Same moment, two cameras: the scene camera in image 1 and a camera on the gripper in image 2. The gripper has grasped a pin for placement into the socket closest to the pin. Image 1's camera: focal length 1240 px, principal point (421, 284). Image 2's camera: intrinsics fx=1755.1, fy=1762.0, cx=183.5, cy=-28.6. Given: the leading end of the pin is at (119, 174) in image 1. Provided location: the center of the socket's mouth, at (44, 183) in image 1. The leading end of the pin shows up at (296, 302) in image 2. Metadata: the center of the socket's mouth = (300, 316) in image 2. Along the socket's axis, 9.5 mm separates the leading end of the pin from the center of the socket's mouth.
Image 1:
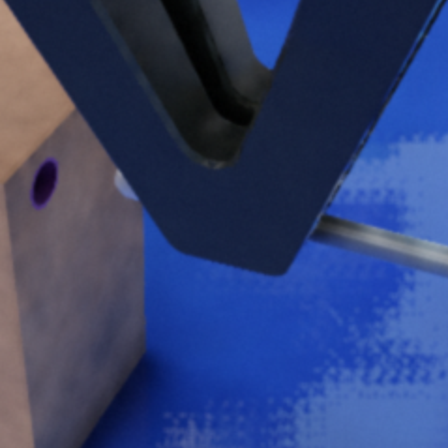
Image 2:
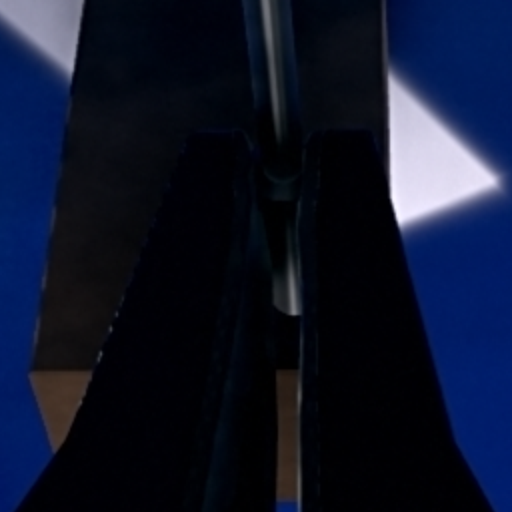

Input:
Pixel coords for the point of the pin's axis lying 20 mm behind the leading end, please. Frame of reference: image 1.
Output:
(291, 220)
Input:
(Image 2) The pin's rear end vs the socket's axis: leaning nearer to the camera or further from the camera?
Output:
nearer
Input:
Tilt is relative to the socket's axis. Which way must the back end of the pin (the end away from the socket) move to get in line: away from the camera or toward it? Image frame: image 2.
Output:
Away from the camera
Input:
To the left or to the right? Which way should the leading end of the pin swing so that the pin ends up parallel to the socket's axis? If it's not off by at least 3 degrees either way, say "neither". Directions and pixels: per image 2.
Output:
neither
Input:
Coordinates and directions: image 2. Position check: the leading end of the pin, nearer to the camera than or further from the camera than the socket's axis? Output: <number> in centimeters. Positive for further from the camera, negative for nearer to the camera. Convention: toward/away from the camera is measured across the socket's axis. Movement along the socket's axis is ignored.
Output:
-0.5
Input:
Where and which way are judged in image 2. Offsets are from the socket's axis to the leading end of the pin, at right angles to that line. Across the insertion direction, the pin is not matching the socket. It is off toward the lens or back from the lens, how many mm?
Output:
Toward the lens, 5 mm.
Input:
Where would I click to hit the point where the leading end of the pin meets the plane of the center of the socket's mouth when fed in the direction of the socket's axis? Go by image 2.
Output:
(304, 363)
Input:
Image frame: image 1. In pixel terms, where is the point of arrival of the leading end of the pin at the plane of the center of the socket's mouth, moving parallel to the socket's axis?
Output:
(39, 150)
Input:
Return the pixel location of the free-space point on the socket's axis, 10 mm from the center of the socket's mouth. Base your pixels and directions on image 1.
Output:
(126, 208)
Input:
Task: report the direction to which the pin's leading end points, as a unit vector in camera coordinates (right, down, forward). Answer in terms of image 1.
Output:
[-0.95, -0.26, 0.18]
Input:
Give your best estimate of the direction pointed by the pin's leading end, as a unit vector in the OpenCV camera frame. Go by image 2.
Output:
[0.10, 0.66, 0.75]
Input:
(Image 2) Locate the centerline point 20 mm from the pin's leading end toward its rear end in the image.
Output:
(282, 164)
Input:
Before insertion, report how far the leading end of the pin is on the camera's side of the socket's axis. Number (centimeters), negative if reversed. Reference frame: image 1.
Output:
0.4
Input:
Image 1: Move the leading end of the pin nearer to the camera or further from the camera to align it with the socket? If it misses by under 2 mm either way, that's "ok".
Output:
further
